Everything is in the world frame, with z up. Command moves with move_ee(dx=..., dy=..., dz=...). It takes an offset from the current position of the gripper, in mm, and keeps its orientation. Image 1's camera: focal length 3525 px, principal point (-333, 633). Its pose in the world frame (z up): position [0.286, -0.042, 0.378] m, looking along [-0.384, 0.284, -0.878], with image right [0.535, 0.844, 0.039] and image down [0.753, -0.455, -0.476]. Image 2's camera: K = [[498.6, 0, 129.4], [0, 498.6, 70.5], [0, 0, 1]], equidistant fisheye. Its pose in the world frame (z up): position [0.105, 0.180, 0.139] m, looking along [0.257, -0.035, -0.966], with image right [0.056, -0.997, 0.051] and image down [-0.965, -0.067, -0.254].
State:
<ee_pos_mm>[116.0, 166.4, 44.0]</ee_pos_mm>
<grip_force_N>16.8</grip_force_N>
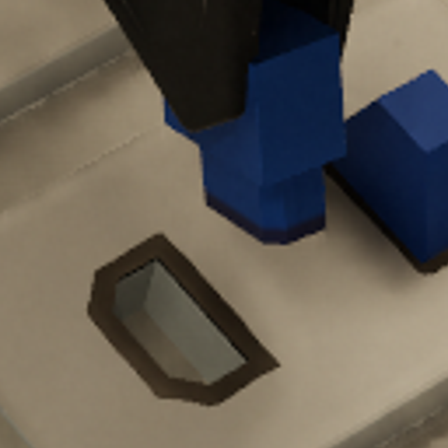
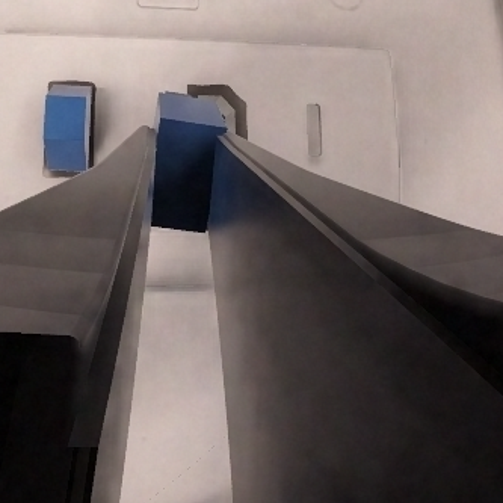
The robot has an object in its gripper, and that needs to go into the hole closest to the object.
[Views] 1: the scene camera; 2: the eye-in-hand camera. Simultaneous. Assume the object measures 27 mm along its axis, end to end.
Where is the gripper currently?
[116.0, 166.4, 44.0]

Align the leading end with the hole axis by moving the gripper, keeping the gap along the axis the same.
move_ee(dx=2.0, dy=-12.3, dz=0.0)

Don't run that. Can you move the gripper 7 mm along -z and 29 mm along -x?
move_ee(dx=-29.0, dy=0.0, dz=-7.0)
